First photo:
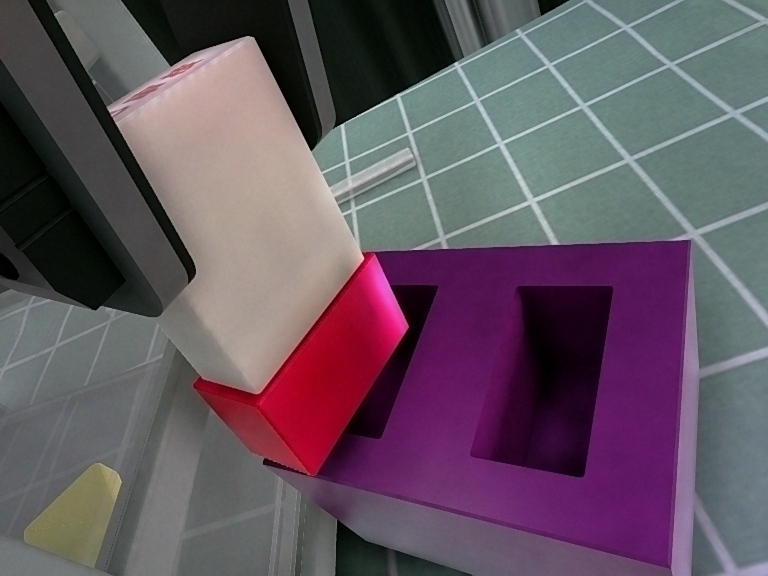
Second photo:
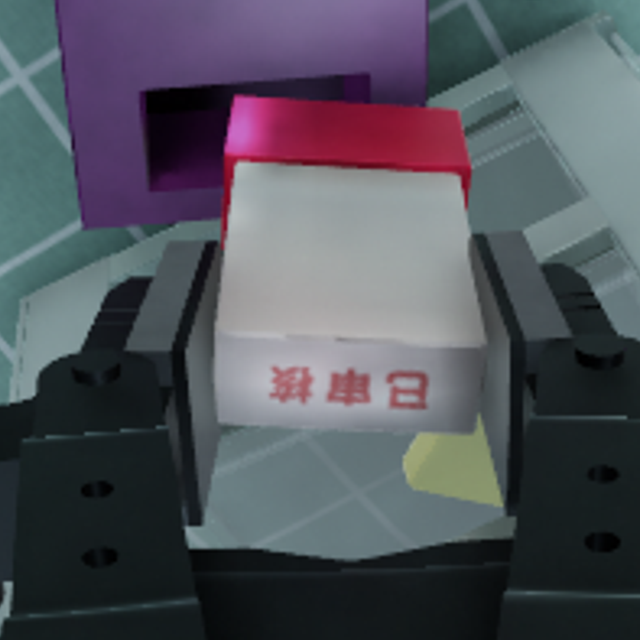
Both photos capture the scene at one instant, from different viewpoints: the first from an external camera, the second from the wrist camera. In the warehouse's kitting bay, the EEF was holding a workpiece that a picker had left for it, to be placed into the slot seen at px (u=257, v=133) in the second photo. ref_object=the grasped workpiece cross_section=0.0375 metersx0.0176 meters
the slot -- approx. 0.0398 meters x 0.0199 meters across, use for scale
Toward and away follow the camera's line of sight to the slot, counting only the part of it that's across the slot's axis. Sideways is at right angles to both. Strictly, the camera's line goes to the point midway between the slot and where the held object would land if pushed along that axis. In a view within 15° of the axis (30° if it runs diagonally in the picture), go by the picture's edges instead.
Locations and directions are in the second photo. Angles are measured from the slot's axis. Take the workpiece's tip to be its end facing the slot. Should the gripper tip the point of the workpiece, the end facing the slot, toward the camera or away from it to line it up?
Toward the camera
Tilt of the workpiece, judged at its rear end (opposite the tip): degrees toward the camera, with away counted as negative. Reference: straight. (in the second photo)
2°
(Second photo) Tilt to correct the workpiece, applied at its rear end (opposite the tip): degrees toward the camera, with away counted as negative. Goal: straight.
-2°
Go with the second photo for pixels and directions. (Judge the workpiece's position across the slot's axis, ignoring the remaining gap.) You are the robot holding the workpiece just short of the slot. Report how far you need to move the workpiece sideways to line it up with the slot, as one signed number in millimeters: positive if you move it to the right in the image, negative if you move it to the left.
-13.4 mm
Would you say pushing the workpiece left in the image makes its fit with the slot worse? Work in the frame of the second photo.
No
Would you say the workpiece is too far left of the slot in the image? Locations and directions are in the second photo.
No
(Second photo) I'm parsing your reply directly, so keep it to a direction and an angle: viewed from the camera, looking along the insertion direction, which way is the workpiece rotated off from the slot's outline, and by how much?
clockwise 5°
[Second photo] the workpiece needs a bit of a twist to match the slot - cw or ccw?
ccw
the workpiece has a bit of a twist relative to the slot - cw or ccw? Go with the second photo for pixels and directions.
cw
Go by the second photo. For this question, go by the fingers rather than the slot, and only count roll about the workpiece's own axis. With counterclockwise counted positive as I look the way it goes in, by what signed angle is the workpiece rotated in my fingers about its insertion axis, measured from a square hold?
-6°
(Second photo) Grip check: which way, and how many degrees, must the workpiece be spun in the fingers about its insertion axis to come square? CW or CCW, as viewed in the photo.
CCW 6°
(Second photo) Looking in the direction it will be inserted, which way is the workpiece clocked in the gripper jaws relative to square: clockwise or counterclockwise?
Clockwise
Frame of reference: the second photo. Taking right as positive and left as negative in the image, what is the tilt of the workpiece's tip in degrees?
8°
